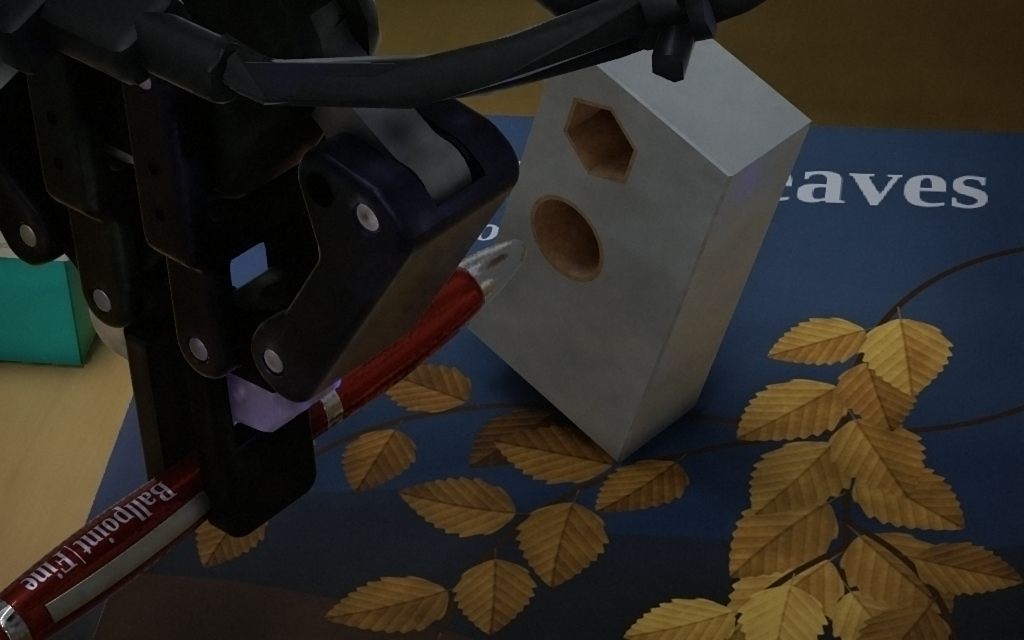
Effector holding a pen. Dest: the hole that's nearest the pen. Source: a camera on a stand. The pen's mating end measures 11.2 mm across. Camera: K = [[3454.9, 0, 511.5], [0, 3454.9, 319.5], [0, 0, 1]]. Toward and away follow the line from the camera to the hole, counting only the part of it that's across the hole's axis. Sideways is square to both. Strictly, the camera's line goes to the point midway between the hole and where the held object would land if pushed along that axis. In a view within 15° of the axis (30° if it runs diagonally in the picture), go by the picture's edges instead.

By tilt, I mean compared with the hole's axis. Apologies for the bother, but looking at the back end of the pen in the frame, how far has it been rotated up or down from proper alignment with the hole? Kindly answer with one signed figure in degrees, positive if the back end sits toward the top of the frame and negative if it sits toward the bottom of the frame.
-2.2°

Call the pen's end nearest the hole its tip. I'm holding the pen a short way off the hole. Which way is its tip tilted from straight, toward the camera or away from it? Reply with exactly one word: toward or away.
toward

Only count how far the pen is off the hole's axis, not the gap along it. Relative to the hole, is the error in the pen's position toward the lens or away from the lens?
Toward the lens

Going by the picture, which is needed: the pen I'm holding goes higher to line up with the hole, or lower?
lower

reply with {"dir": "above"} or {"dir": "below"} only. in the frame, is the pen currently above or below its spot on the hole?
{"dir": "above"}
